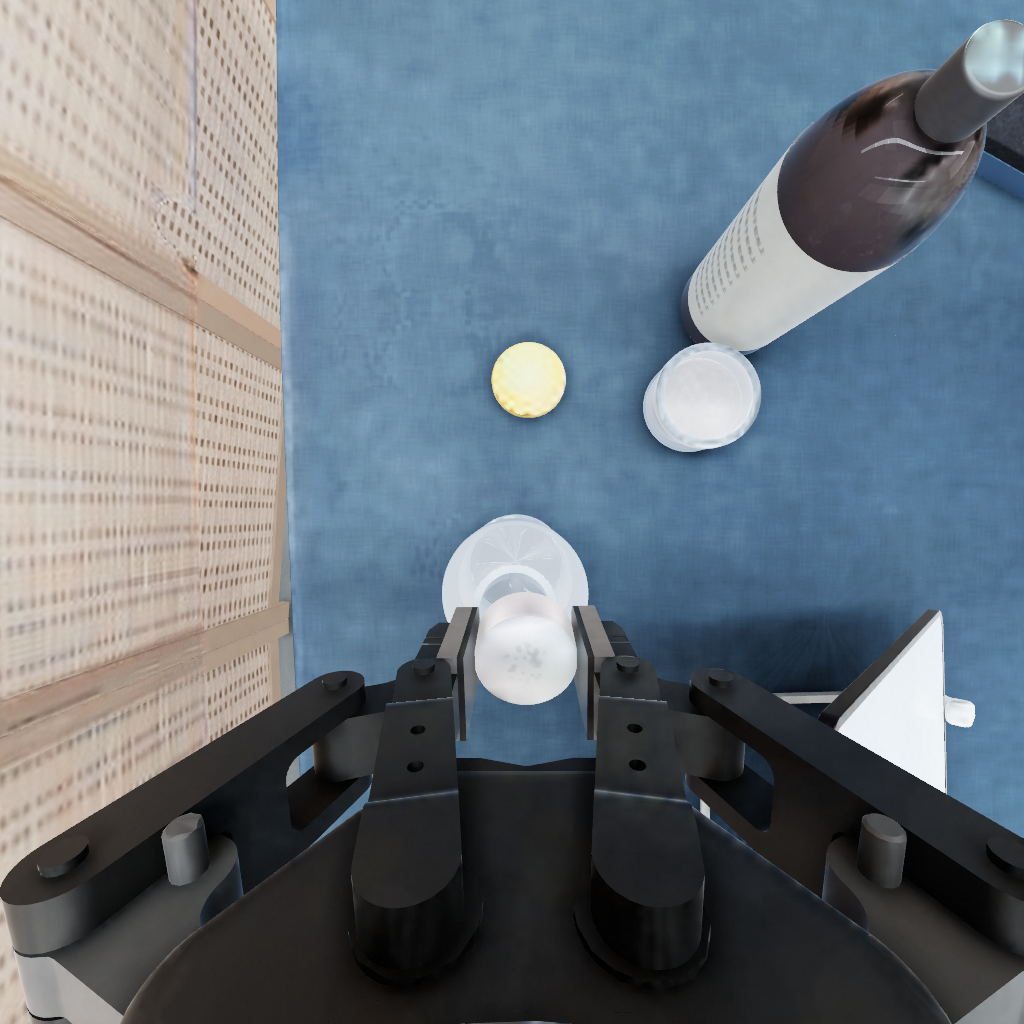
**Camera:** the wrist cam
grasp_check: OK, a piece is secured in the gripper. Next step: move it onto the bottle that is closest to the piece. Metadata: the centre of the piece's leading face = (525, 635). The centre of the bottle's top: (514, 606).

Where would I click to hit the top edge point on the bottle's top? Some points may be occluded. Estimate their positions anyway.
(514, 564)
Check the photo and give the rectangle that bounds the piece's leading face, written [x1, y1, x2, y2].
[477, 591, 572, 676]
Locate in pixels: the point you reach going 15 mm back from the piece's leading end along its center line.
(525, 662)
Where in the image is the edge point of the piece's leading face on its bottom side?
(525, 676)
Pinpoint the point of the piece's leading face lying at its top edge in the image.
(525, 591)
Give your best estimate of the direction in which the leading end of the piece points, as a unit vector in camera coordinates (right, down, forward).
[0.01, -0.28, 0.96]
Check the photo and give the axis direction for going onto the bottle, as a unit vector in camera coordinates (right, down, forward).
[0.01, -0.02, 1.00]
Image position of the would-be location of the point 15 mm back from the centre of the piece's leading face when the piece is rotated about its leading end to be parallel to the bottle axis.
(526, 649)
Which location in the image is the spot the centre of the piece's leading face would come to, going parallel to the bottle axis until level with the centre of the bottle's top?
(524, 616)
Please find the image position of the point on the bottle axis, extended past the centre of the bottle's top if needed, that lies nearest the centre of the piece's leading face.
(514, 624)
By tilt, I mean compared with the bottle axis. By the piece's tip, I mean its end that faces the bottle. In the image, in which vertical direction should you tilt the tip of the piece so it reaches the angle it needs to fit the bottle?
Down
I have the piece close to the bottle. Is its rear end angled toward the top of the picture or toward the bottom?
Bottom
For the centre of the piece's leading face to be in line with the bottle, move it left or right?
Left
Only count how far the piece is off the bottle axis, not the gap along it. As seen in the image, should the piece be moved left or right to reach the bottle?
Left
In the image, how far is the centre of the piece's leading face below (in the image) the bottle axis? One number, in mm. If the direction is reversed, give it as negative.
+3.4
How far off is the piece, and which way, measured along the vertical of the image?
3.4 mm toward the bottom
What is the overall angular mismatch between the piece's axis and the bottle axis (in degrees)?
15°
